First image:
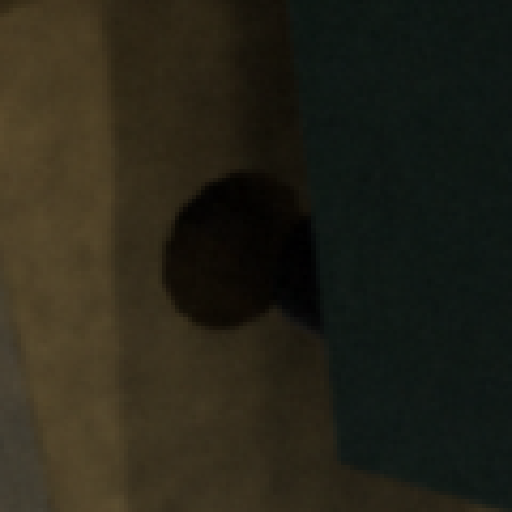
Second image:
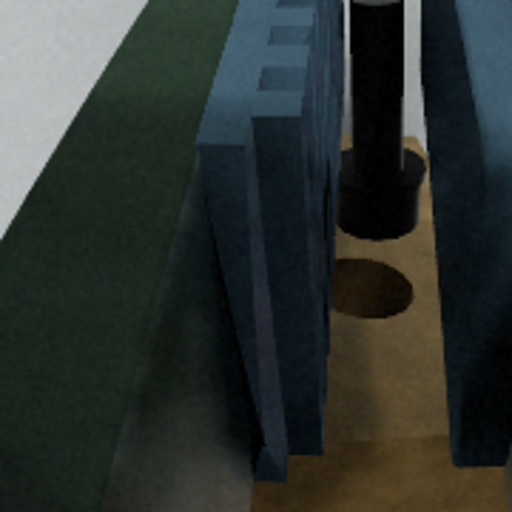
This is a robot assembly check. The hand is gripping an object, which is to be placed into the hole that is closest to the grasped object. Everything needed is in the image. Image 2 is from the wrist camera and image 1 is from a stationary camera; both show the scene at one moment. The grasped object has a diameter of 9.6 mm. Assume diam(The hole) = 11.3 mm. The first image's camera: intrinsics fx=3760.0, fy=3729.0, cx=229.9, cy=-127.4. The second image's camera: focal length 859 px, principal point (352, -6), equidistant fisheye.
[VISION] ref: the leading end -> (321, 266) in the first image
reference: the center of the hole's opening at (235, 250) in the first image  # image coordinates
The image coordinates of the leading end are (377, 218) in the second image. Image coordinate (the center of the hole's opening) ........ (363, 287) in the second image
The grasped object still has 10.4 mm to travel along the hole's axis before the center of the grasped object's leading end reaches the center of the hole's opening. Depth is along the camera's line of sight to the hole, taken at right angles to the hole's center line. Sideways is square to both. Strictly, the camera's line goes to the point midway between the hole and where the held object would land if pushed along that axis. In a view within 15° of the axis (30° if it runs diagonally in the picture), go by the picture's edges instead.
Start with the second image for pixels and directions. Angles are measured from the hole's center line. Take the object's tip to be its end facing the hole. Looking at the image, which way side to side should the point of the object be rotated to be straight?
Left
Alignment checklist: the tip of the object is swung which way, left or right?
right
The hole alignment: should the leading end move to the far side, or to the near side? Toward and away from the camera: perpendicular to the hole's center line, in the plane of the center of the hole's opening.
Far side
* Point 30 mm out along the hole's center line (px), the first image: (493, 414)
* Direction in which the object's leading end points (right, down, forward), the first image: [-0.64, -0.23, 0.73]
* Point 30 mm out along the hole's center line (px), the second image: (410, 26)
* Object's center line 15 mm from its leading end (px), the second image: (377, 79)
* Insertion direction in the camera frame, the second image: [-0.14, 0.95, 0.28]
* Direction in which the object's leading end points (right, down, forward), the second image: [0.01, 0.96, 0.28]
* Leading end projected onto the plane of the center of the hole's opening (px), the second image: (362, 300)
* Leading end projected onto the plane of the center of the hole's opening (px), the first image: (237, 214)
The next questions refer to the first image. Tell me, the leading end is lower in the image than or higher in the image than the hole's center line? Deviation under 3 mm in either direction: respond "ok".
ok
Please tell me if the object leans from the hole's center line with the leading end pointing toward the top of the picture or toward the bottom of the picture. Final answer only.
Down
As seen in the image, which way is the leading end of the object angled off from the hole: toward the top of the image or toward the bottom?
bottom
